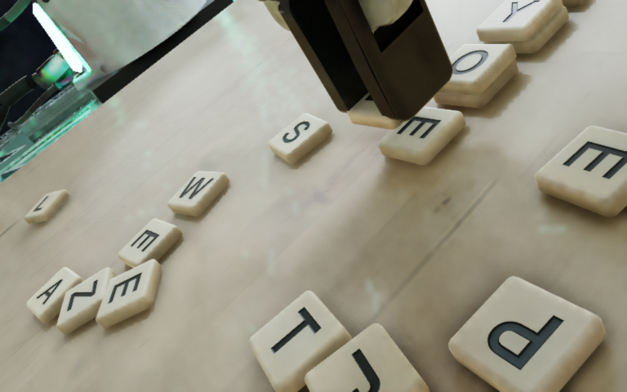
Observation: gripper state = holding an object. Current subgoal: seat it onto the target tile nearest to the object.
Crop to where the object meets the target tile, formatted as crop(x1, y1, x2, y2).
crop(280, 40, 480, 240)
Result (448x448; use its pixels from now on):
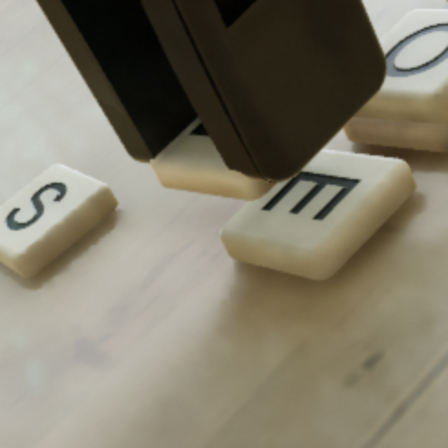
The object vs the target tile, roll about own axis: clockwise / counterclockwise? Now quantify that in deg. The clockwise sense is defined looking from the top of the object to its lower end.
counterclockwise, 1.1 degrees
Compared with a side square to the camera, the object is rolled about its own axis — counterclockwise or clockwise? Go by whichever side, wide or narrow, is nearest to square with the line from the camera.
counterclockwise
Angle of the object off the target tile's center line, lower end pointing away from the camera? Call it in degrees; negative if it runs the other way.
-0.6
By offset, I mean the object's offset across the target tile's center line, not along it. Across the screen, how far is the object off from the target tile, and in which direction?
3.0 mm to the left
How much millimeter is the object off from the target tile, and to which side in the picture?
3.0 mm to the left
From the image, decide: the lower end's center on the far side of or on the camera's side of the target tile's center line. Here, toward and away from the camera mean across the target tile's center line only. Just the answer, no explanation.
camera's side
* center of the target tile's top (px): (307, 196)
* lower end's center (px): (255, 146)
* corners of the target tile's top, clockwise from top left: (210, 233), (303, 142), (411, 156), (312, 257)
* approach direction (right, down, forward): [0.48, 0.71, 0.52]
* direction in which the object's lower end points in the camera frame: [0.48, 0.72, 0.51]
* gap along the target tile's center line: 10.2 mm
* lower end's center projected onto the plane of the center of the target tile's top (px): (287, 210)
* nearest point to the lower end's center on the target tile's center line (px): (275, 131)
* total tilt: 0.6 degrees
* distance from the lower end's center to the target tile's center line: 3.2 mm
